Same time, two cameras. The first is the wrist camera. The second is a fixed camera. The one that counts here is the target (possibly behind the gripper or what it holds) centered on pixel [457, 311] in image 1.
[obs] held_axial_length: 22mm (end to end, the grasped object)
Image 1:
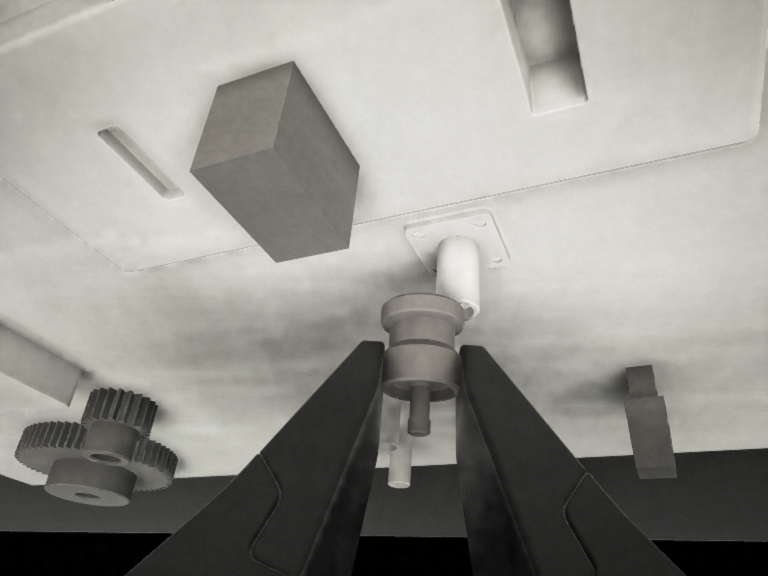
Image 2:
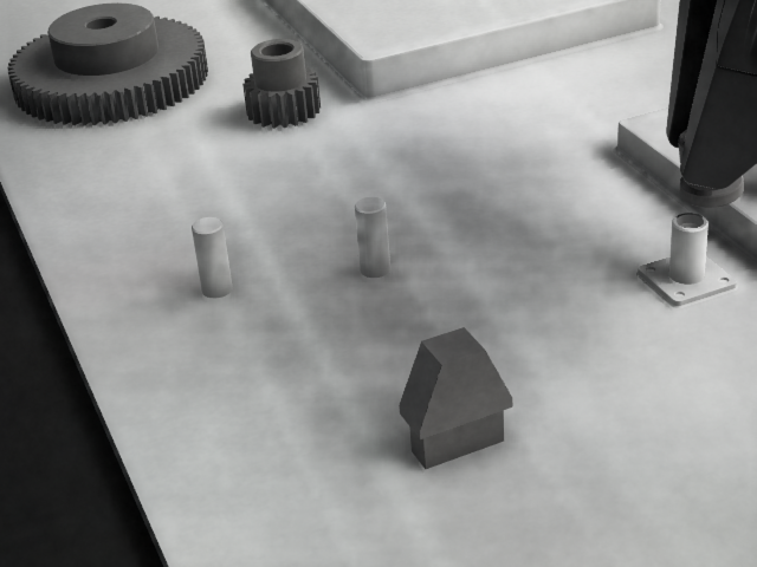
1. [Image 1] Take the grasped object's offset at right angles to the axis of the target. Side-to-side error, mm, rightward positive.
-6.3 mm
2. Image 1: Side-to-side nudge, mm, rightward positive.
6.3 mm
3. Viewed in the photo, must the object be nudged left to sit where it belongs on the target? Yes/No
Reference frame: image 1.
No
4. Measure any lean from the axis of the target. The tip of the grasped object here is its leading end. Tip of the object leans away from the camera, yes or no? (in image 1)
No
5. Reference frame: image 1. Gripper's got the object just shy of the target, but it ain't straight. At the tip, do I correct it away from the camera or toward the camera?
Away
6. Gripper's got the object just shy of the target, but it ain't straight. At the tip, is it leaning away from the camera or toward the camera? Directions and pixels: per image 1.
Toward
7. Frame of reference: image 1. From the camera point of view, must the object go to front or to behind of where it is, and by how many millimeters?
To behind, 6.5 mm
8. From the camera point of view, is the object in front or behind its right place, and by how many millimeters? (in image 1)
In front, 6.5 mm
